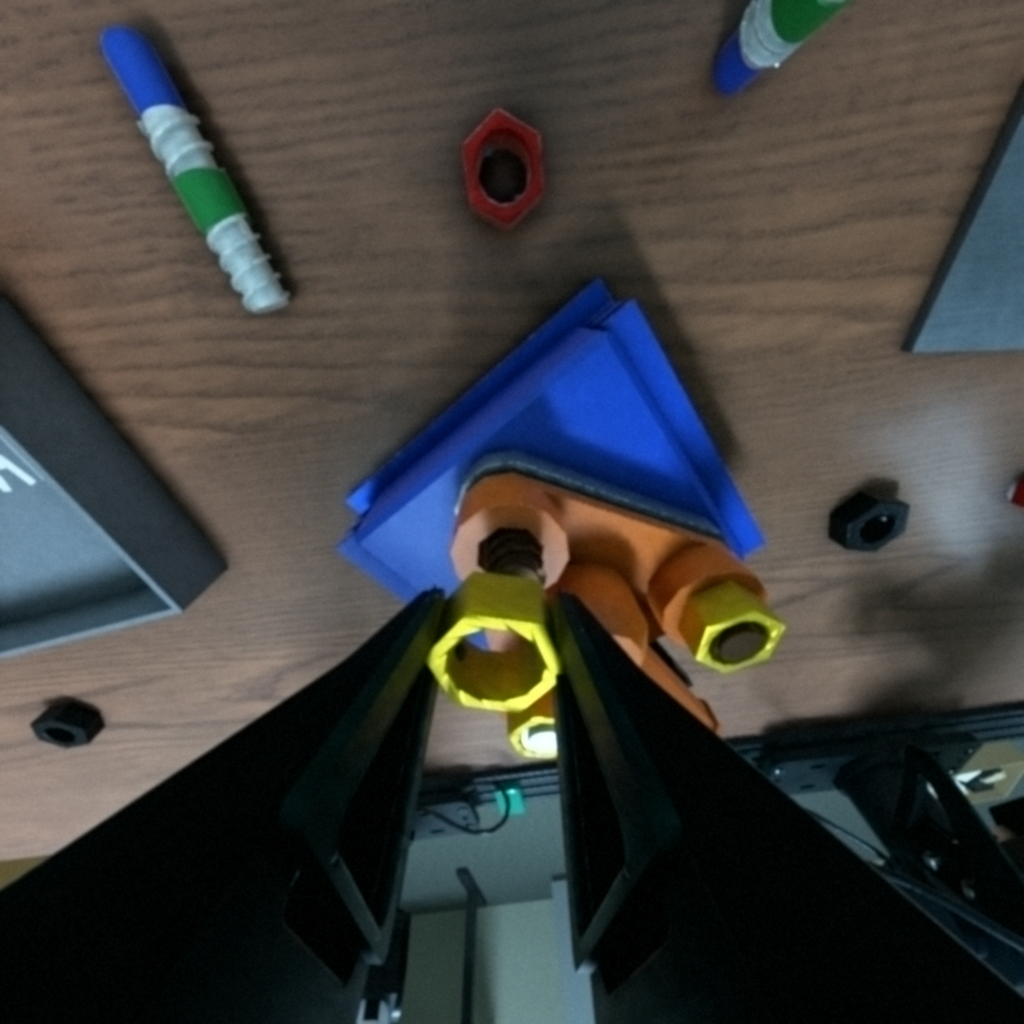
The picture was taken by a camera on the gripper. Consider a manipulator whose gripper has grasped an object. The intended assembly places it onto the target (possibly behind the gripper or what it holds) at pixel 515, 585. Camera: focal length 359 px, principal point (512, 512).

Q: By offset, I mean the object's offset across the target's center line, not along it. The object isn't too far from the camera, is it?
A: No, it isn't.
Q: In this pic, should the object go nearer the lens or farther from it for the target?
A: Farther
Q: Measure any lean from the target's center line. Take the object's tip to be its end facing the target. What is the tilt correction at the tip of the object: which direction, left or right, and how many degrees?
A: Left, 3°
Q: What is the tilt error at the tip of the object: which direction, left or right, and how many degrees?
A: Right, 3°
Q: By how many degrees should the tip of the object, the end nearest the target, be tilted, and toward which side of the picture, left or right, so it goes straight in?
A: 3° to the left
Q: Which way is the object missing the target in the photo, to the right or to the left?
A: It's missing it to the left.
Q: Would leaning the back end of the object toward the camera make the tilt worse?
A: Yes
